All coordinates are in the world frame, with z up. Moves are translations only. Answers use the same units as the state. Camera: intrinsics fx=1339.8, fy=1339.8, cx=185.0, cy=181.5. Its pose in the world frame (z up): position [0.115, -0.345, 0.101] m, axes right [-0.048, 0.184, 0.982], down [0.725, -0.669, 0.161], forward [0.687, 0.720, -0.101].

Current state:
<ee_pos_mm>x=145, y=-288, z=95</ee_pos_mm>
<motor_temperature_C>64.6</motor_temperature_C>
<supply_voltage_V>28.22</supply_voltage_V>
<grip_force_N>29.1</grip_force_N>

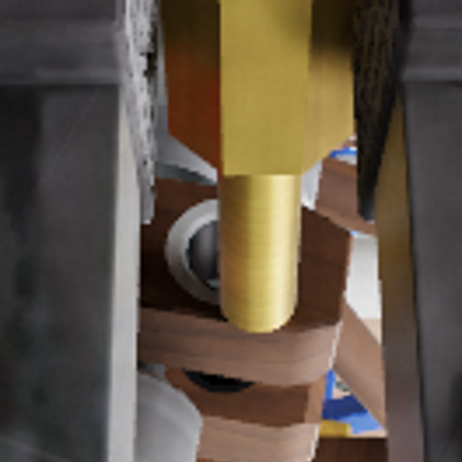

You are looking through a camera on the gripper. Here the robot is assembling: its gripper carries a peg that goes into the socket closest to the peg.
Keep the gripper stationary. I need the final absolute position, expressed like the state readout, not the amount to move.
x=145, y=-288, z=95
